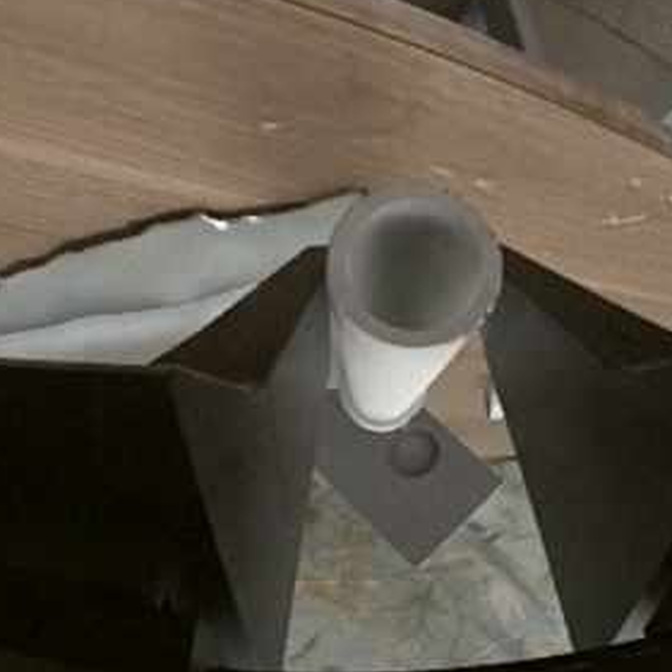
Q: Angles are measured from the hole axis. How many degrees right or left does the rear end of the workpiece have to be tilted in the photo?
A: 6° left.

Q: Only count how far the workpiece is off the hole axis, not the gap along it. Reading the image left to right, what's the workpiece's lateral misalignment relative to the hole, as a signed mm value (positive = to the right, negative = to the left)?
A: -9 mm

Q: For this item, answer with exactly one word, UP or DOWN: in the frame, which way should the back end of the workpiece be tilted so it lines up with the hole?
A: UP

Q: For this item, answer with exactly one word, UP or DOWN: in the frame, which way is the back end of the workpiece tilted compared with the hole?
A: DOWN

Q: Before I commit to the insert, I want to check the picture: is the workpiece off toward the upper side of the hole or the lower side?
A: It's off toward the upper side in the picture.

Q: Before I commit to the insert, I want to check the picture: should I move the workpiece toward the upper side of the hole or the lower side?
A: Move it toward the lower side in the picture.
